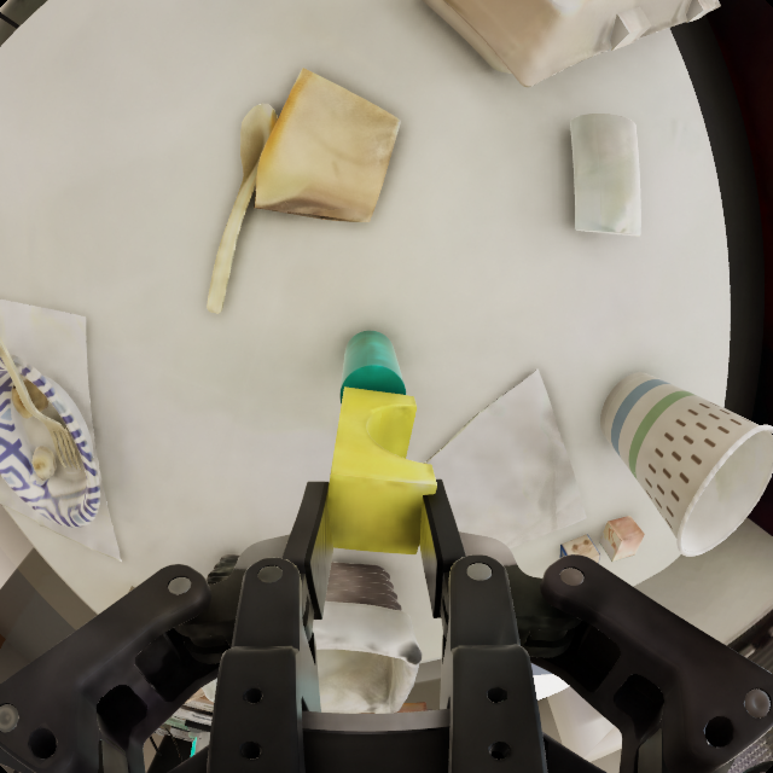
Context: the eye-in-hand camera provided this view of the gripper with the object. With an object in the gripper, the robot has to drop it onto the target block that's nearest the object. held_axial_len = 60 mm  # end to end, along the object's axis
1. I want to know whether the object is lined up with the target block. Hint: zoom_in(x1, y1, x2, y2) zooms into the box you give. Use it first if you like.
zoom_in(260, 300, 550, 590)
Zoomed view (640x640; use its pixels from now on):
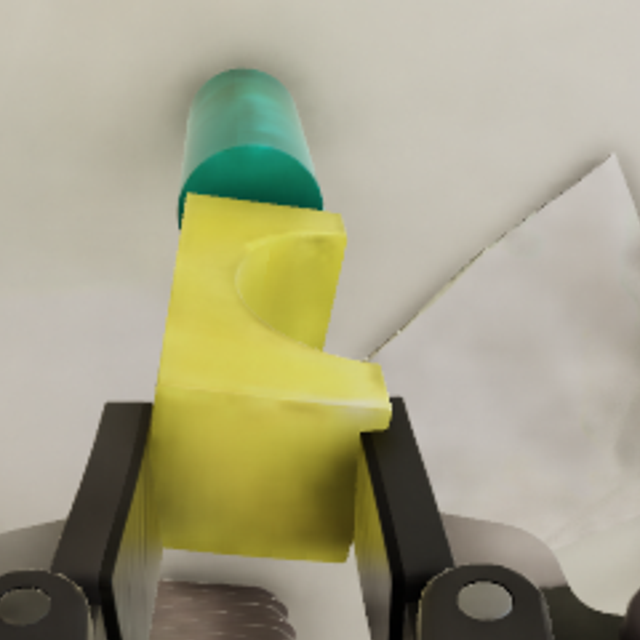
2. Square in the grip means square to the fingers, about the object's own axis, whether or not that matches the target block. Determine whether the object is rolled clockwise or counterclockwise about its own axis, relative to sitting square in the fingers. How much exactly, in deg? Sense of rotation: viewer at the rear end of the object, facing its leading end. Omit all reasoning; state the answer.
clockwise, 10 degrees
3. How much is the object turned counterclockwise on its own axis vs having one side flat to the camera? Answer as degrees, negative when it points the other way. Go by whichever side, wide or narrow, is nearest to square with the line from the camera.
-10
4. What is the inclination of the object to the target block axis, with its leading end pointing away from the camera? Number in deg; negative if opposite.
0
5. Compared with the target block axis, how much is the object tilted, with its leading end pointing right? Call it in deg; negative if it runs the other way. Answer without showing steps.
+1
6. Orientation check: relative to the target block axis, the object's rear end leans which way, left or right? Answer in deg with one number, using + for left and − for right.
+1
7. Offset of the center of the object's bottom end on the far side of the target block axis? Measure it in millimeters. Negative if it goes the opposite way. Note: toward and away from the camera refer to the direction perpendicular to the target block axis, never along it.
+10.4
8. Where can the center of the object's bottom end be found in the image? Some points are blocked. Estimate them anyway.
[253, 271]
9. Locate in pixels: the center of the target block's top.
[250, 215]
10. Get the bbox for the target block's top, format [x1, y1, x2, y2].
[177, 145, 324, 280]
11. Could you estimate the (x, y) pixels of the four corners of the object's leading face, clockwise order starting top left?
[187, 191], [341, 212], [314, 342], [170, 325]
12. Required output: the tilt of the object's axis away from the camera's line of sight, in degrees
28 degrees
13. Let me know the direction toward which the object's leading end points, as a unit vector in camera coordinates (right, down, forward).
[-0.04, -0.38, 0.92]
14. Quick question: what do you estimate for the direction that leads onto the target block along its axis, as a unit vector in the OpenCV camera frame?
[-0.06, -0.38, 0.92]
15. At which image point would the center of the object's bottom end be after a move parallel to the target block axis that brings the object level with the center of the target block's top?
[253, 264]
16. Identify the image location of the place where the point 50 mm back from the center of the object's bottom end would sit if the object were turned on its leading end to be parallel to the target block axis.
[264, 436]
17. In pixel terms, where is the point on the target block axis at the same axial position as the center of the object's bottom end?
[251, 222]
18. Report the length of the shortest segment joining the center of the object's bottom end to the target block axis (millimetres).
10.4 mm
